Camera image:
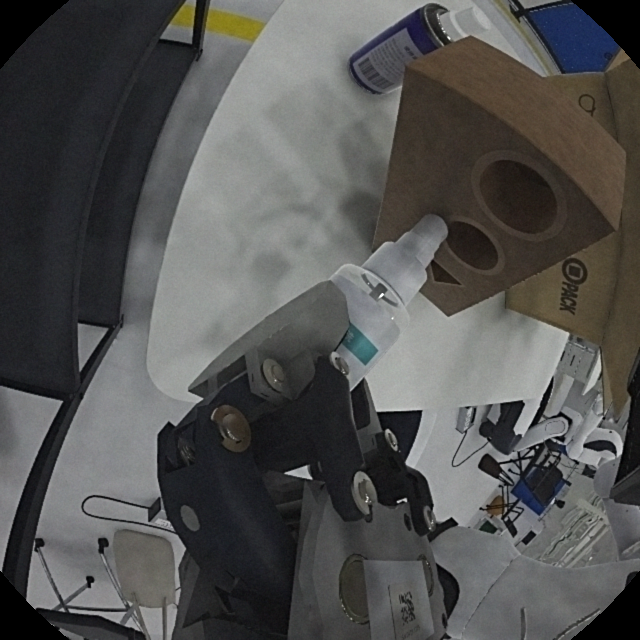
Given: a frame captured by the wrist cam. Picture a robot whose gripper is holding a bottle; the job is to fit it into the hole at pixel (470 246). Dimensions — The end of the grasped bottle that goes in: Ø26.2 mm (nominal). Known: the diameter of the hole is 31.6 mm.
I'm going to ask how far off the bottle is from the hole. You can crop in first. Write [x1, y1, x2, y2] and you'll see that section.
[330, 170, 550, 390]
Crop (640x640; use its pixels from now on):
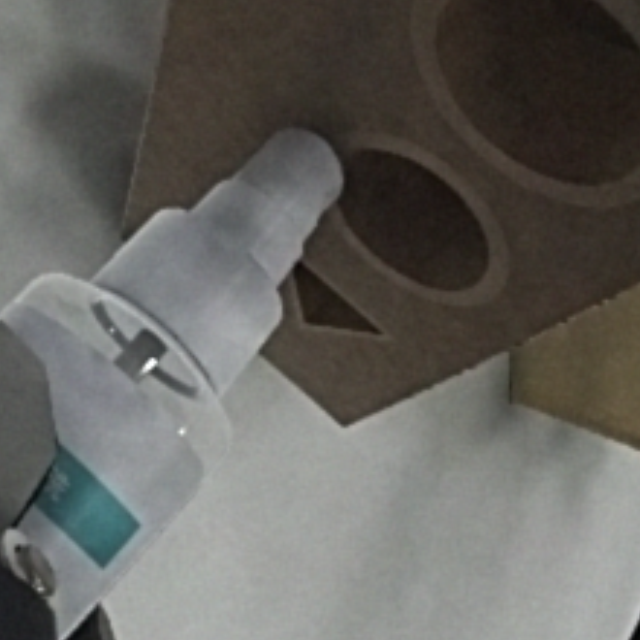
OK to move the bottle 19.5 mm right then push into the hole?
Yes. It's already straight, so go ahead.
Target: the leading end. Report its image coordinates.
(311, 159)
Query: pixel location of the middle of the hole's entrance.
(408, 223)
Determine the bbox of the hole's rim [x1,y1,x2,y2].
[332, 149, 489, 291]
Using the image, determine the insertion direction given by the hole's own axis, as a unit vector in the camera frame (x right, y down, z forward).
[0.67, -0.74, 0.05]
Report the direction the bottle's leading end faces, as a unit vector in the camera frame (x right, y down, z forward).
[0.68, -0.74, 0.05]
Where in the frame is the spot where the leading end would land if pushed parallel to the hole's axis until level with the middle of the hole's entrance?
(318, 151)
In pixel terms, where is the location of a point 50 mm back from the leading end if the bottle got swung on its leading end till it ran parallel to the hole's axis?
(129, 374)
